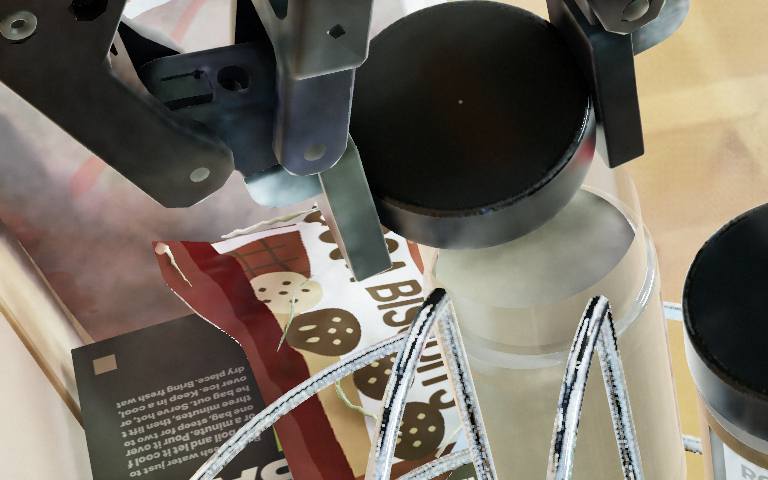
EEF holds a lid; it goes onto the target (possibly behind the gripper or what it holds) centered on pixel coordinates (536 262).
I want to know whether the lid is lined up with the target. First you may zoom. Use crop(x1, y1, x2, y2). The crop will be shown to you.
crop(290, 10, 750, 470)
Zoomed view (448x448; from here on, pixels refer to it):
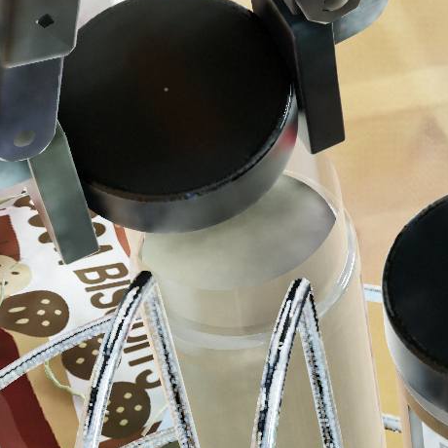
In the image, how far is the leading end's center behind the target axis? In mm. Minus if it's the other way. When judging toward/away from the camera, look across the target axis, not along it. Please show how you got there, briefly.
Leading end at (175, 127), target at (240, 245)
Gap along the axis ≈ 22.4 mm
Pushed straight on, it lands at (193, 204)
Its miss has a component of 49.9 px away from the viewer
Scale that way ≈ 4.05 px/mm
Offset = 49.9 / 4.05 = 12.3 mm
So: 12.3
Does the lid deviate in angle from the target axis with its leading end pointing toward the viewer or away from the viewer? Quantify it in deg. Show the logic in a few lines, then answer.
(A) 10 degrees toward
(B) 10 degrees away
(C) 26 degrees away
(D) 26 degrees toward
Leading end at (175, 127)
10 mm back along its center line: (167, 97)
If it were straight, that would be at (166, 90)
The difference has a component of 6.9 px toward the viewer
At about 4.03 px/mm, that's 6.9 / 4.03 = 1.7 mm
Its back end leans asin(1.7 / 10) = 10° that way, so its leading end points away from the viewer
So: B
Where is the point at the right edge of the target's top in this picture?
(338, 223)
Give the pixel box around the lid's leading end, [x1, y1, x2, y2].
[55, 26, 298, 234]
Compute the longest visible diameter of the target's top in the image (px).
200 px
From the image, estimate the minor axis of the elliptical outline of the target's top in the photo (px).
154 px
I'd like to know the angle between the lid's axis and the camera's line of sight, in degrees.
33 degrees
